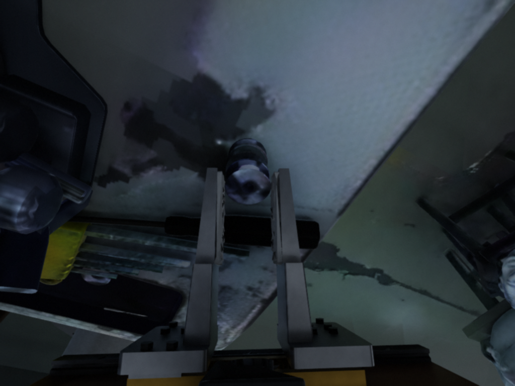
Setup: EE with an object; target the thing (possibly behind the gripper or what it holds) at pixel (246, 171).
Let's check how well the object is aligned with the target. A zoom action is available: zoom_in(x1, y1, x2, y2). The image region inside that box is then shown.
zoom_in(190, 120, 290, 220)
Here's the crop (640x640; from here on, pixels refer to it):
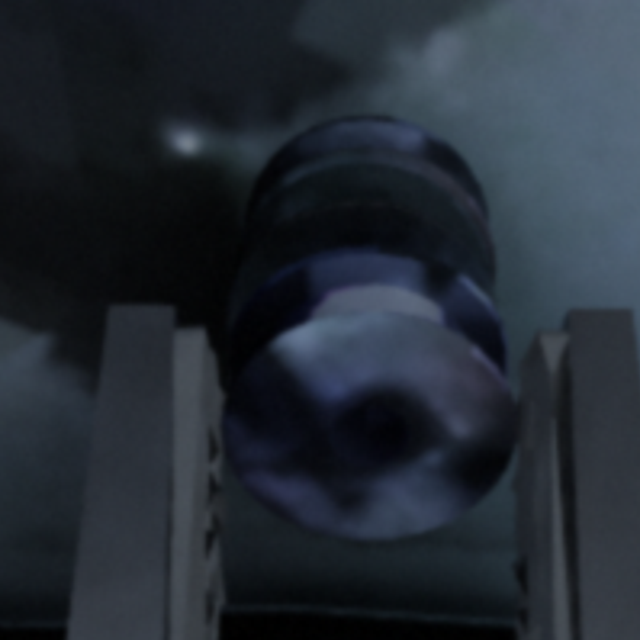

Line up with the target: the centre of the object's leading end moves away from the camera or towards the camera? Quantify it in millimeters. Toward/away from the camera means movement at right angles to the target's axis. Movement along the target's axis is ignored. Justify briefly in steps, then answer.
Leading end at (368, 361), target at (363, 329)
Gap along the axis ≈ 5.4 mm
Pushed straight on, it lands at (368, 331)
Its miss has a component of 2.6 px away from the camera
Scale that way ≈ 11.27 px/mm
Offset = 2.6 / 11.27 = 0.2 mm
Answer: Towards, 0.2 mm

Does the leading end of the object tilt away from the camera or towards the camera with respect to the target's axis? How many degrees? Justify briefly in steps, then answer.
If it were straight, the object would be seen about 26° from end-on
It's seen about 38° from end-on
Its rear end leans 38 - 26 = 12° away from the camera, so its leading end points towards the camera
Answer: Towards, 12°
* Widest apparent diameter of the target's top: 272 px
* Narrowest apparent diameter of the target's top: 247 px
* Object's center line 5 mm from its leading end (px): (369, 402)
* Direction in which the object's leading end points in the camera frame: [-0.04, -0.66, 0.75]
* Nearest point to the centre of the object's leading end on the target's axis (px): (363, 358)
